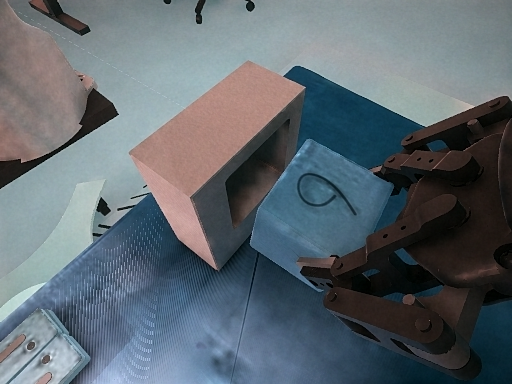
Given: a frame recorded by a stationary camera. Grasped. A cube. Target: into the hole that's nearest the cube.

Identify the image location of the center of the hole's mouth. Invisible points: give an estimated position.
(260, 177)
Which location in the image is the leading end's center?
(276, 194)
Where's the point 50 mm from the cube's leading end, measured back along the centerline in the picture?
(334, 229)
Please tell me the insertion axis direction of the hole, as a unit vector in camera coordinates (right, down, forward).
[-0.79, -0.52, 0.34]
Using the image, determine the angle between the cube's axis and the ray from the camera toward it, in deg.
83 degrees
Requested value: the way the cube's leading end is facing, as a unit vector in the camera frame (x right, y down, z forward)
[-0.84, -0.51, 0.18]
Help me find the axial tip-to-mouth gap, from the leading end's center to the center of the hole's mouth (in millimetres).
20 mm
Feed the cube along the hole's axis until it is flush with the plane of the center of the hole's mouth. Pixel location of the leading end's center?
(256, 181)
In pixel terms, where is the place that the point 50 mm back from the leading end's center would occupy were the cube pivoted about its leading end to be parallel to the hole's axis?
(333, 231)
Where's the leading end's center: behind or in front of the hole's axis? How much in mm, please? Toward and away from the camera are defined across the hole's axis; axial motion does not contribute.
Hard to tell from this view: somewhere between 9 mm in front and 1 mm behind. I'd look again from closer, or from another side.
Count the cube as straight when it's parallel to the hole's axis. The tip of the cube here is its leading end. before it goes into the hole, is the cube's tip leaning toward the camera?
yes
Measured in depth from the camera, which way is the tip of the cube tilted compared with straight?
Toward the camera
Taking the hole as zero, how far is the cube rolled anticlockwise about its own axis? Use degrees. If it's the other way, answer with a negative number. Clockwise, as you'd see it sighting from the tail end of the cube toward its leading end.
1
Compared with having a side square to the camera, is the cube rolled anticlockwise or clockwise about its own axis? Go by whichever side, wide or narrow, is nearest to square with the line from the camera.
clockwise
